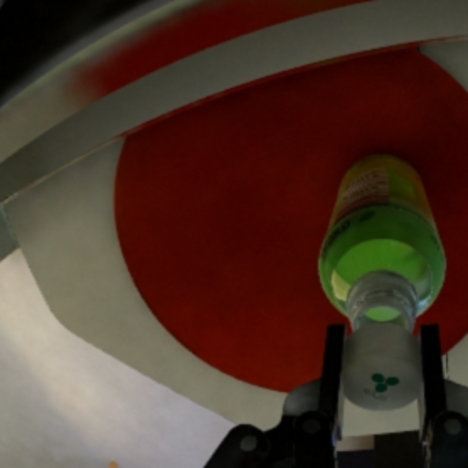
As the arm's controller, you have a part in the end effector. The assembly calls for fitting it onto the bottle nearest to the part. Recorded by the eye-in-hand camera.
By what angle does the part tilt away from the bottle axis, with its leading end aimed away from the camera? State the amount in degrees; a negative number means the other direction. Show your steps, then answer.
If it were straight, the part would be seen about 37° from end-on
It's seen about 43° from end-on
Its rear end leans 43 - 37 = 6° farther from the camera, so its leading end points closer to the camera
=> -6
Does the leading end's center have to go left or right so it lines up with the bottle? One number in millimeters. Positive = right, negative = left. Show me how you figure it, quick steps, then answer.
Leading end at (381, 352), bottle at (382, 328)
Gap along the axis ≈ 16.4 mm
Pushed straight on, it lands at (381, 328)
Its miss has a component of 1.0 px left
Scale that way ≈ 2.46 px/mm
Offset = 1.0 / 2.46 = 0.4 mm
=> 0.4
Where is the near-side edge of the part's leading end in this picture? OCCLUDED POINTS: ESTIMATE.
(381, 321)
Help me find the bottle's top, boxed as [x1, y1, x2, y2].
[352, 302, 412, 352]
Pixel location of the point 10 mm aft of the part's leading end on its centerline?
(381, 371)
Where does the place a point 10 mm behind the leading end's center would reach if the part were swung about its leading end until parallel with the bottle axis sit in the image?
(381, 369)
